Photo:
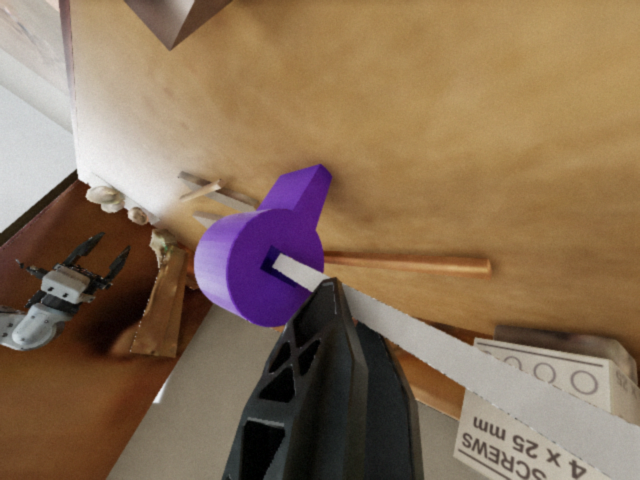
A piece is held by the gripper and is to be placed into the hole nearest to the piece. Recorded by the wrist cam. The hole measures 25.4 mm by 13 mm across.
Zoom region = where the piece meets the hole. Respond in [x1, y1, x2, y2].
[250, 190, 460, 400]
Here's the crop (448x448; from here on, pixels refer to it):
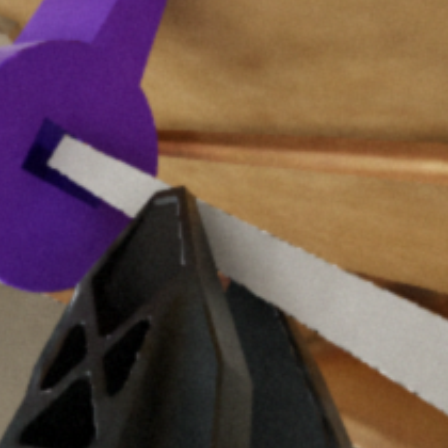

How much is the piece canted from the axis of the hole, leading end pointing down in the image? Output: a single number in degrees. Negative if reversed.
-11

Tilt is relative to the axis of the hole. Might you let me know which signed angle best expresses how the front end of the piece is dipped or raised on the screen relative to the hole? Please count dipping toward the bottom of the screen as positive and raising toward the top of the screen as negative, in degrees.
-11°

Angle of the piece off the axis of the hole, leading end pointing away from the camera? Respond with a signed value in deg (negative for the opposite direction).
6

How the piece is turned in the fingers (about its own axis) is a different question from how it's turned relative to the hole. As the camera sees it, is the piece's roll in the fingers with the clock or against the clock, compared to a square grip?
against the clock

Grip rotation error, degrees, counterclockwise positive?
+7°

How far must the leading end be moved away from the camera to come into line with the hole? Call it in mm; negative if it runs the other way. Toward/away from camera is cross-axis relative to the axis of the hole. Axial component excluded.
-0.3

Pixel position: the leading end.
[86, 167]

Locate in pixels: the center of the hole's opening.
[72, 165]

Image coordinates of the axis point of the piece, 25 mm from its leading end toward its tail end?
[147, 201]

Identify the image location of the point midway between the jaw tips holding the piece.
[216, 224]

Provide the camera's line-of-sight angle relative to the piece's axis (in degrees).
34

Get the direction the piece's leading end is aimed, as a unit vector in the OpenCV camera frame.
[-0.58, -0.18, 0.79]

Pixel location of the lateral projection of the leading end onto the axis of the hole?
[85, 167]

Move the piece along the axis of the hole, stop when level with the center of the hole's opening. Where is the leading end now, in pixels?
[73, 165]
